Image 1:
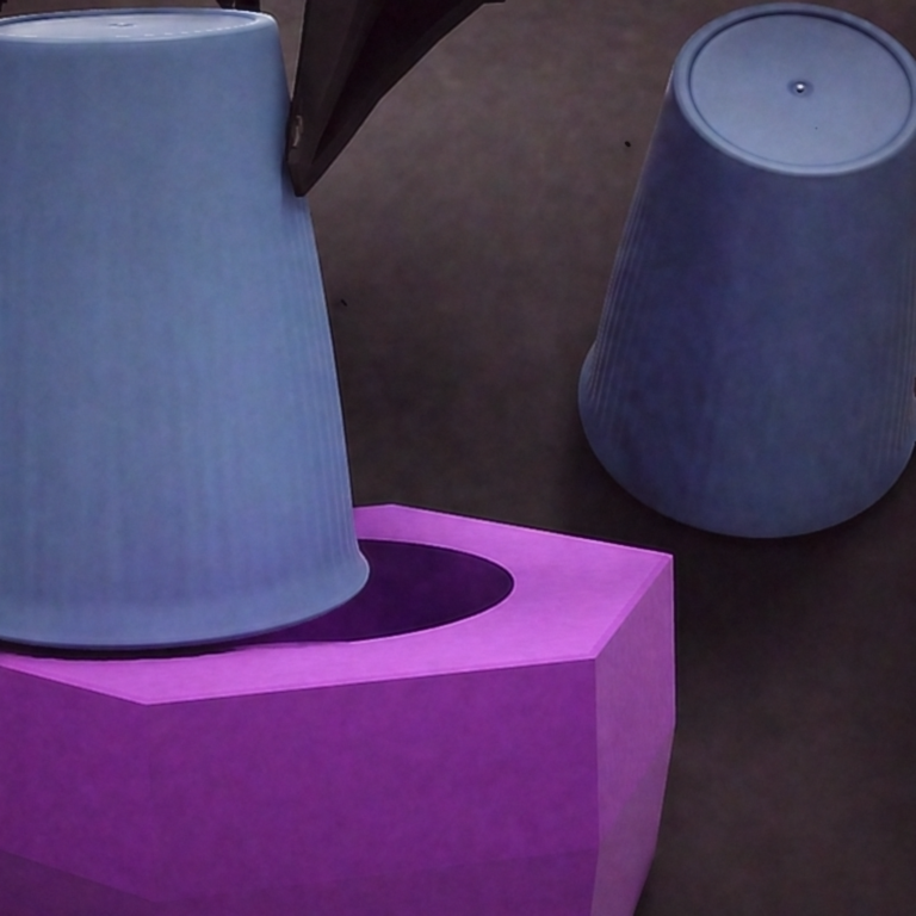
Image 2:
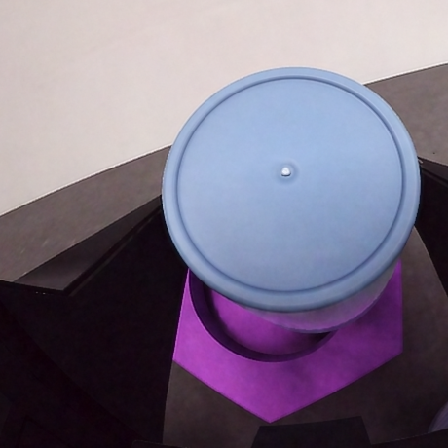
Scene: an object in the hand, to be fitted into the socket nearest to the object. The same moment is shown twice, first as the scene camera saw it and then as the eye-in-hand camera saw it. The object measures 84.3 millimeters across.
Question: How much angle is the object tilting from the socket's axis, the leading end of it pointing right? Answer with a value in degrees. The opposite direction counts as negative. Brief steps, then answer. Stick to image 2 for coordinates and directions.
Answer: Leading end at (311,251)
50 mm back along its center line: (304,231)
If it were straight, that would be at (306,237)
The difference has a component of 2.5 px left
At about 2.71 px/mm, that's 2.5 / 2.71 = 0.9 mm
Its back end leans asin(0.9 / 50) = 1° that way, so its leading end points right
Answer: 1

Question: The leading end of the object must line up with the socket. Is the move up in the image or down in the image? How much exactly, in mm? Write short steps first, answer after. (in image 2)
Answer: Leading end at (311,251), socket at (268,279)
Gap along the axis ≈ 3.8 mm
Pushed straight in, it lands at (311,251)
Its miss has a component of 28.5 px up in the image
Scale that way ≈ 1.89 px/mm
Offset = 28.5 / 1.89 = 15.1 mm
Answer: Down, 15.1 mm

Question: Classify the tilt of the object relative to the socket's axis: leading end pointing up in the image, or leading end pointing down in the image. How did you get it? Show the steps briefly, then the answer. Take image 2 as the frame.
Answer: Leading end at (311,251)
50 mm back along its center line: (304,231)
If it were straight, that would be at (306,237)
The difference has a component of 6.2 px up in the image
At about 2.67 px/mm, that's 6.2 / 2.67 = 2.3 mm
Its back end leans asin(2.3 / 50) = 3° that way, so its leading end points down in the image
Answer: Down
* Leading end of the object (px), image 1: (151,584)
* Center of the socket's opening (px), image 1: (286,588)
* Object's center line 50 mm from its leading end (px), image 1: (138,330)
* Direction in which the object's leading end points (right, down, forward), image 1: [0.02, 0.97, 0.24]
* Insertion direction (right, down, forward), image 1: [0.03, 0.98, 0.19]
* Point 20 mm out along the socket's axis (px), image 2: (261,278)
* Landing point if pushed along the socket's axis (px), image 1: (152,603)

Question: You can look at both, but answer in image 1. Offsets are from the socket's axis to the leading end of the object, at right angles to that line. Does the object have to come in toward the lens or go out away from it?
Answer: out

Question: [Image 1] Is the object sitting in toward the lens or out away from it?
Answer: in

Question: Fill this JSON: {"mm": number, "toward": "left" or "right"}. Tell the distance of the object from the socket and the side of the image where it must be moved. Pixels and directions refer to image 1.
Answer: {"mm": 26.2, "toward": "right"}

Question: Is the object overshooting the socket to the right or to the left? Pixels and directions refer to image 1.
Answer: left
